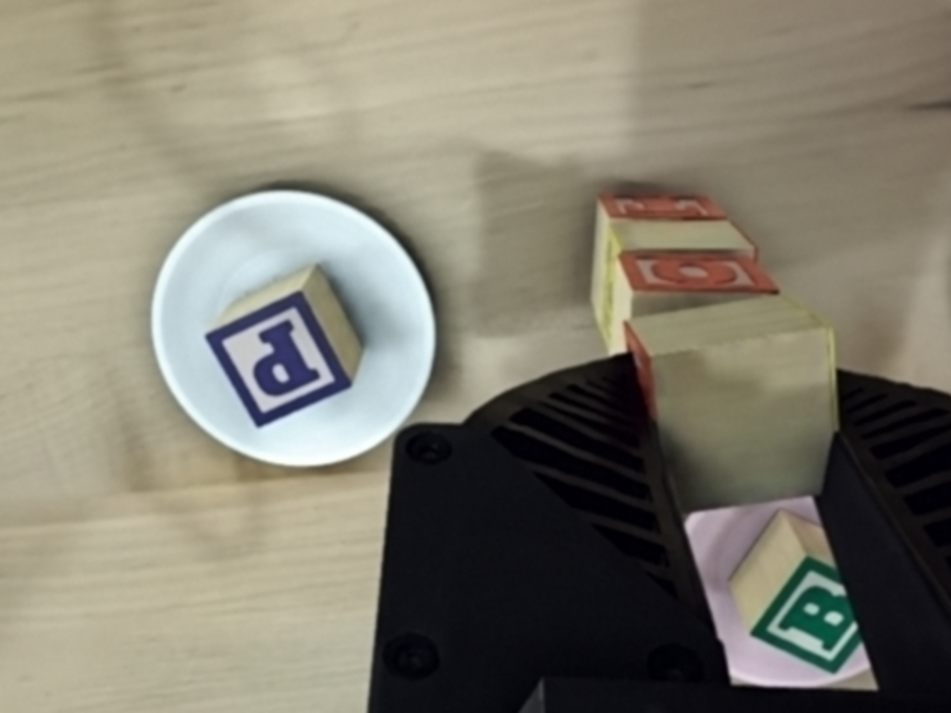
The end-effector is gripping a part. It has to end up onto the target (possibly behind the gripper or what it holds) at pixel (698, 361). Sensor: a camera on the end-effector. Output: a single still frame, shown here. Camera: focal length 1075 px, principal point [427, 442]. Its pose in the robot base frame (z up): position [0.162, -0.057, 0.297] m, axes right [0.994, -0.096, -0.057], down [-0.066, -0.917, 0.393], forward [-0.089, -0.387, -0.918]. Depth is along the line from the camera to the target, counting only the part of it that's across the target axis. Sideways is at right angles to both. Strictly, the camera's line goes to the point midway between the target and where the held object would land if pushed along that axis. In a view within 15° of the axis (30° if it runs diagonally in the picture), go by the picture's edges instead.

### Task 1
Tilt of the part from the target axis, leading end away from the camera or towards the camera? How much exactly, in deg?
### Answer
away, 4 deg

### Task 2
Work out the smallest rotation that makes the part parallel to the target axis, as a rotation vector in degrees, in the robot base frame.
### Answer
[5, -1, 0]

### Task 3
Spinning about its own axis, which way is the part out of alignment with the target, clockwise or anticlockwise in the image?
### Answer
It's out anticlockwise.

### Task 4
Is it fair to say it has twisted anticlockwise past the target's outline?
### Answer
Yes

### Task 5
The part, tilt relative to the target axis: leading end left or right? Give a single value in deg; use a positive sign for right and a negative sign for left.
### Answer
-3

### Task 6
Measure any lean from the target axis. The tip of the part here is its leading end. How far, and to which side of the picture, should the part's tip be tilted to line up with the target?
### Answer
3° to the right

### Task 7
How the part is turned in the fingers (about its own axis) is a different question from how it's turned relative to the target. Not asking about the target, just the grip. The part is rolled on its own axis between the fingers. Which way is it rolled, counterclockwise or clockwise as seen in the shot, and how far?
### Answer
Counterclockwise, 11°

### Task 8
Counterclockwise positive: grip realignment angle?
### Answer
-11°
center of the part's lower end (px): [709, 380]
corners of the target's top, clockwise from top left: [631, 286], [781, 289], [762, 432], [619, 428]
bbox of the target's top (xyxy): [619, 286, 781, 432]
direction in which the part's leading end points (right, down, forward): [0.04, -0.31, 0.95]
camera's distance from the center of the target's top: 22.5 cm
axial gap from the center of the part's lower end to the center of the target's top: 12 mm
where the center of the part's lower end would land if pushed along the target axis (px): [698, 360]
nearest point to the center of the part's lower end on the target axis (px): [708, 380]
